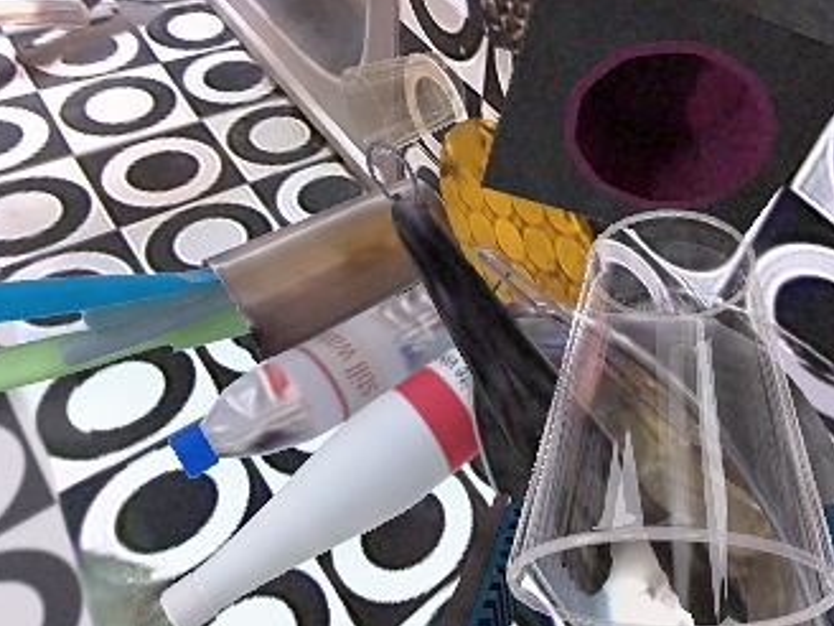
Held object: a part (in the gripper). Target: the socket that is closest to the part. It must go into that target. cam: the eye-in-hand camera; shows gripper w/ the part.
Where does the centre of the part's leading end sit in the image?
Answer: (670, 268)
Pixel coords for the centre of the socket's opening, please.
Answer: (668, 134)
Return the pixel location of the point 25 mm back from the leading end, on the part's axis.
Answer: (671, 337)
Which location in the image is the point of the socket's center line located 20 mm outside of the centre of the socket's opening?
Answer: (668, 177)
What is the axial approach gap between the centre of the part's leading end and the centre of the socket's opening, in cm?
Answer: 3.19
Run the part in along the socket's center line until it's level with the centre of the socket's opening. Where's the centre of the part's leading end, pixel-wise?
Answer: (670, 196)
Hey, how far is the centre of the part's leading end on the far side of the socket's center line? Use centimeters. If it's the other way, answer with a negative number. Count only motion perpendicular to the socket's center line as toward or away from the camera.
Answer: +2.68
